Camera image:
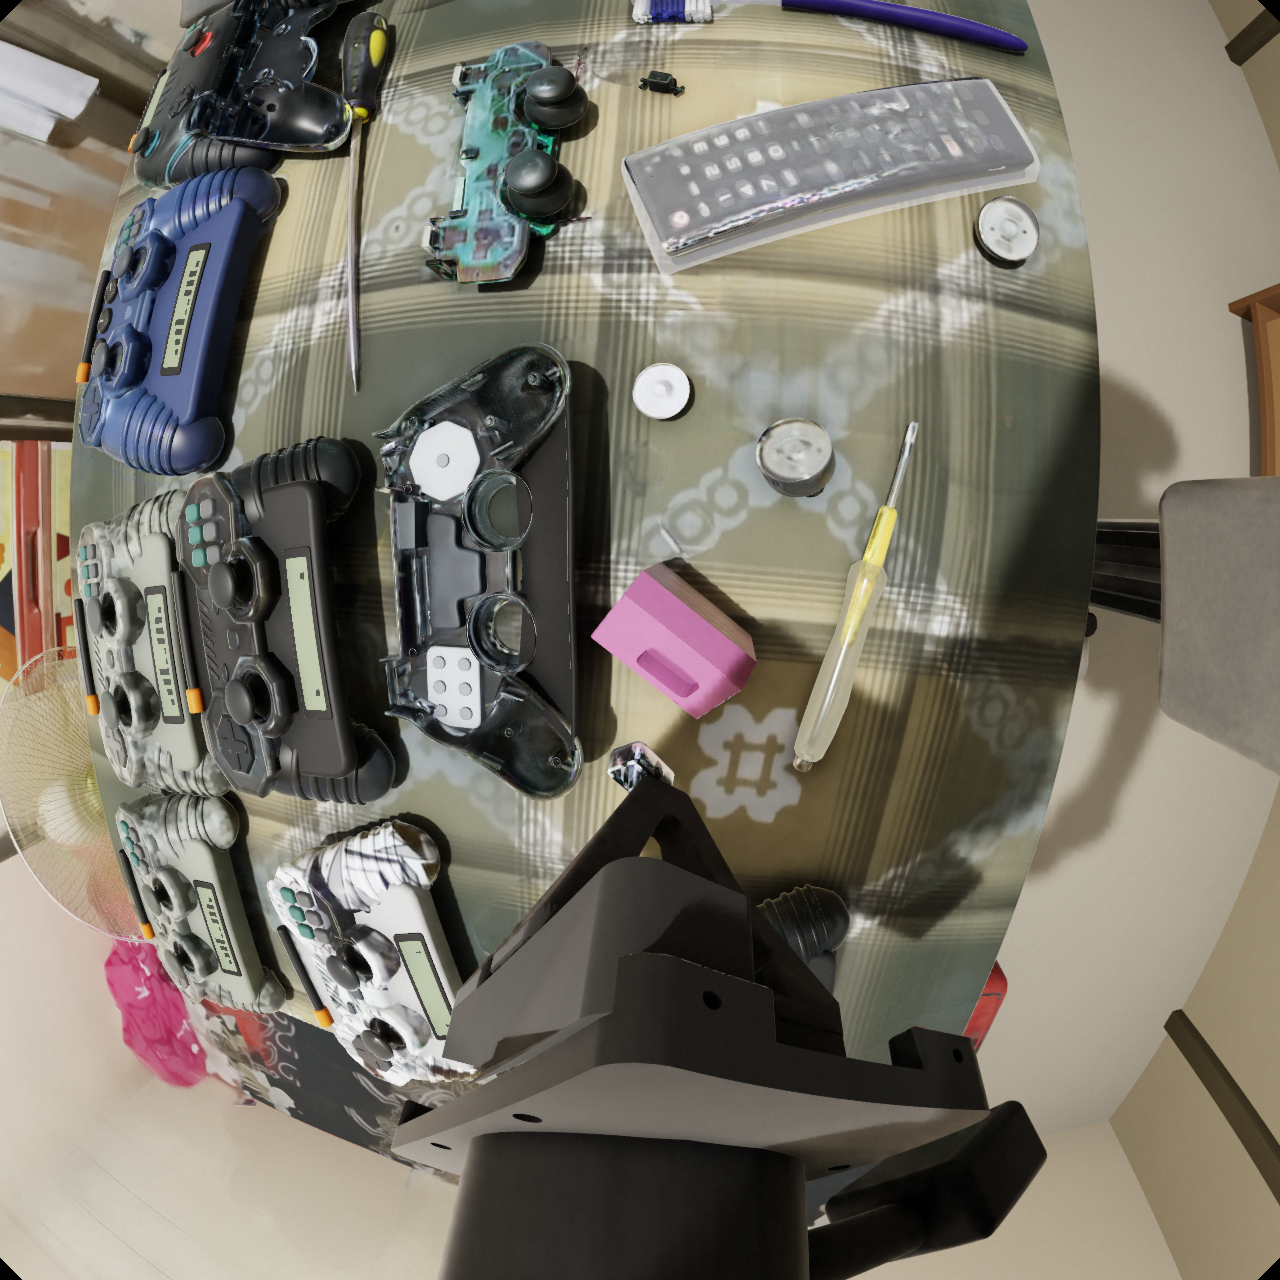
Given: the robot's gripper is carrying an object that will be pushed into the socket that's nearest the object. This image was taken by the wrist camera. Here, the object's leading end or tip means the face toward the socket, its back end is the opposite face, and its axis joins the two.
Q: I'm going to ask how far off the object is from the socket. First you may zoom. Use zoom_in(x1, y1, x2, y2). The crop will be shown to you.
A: zoom_in(560, 550, 820, 810)
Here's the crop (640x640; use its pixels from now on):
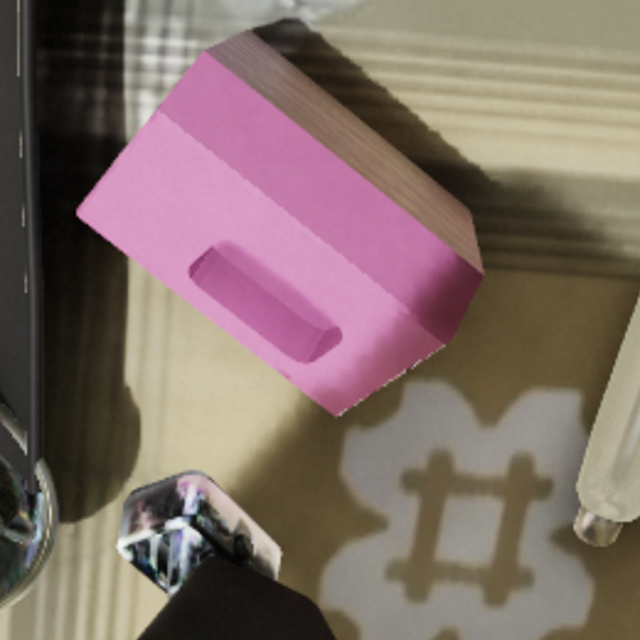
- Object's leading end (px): [204, 523]
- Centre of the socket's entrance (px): [265, 303]
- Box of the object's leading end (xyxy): [125, 468, 278, 572]
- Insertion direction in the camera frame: [0.47, -0.67, 0.58]
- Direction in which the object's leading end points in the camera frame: [0.03, -0.67, 0.74]
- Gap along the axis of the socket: 30.9 mm
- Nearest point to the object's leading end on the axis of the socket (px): [144, 492]
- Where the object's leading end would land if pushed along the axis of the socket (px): [321, 329]
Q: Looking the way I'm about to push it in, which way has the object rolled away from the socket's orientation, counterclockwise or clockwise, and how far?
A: Clockwise, 27°.
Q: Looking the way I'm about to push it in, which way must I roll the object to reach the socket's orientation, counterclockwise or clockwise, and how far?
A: Counterclockwise, 27°.
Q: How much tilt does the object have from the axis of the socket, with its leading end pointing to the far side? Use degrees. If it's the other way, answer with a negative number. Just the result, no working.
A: 15
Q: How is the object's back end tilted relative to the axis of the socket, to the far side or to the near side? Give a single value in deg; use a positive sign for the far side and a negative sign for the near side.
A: -15
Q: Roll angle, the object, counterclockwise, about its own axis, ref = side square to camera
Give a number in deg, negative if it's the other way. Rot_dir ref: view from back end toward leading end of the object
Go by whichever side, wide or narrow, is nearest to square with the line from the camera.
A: 35
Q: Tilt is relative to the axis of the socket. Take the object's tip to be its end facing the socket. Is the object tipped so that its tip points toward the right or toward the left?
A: Its tip points toward the left.
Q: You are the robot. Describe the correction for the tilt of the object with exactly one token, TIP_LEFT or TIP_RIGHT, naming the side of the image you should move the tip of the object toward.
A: TIP_RIGHT
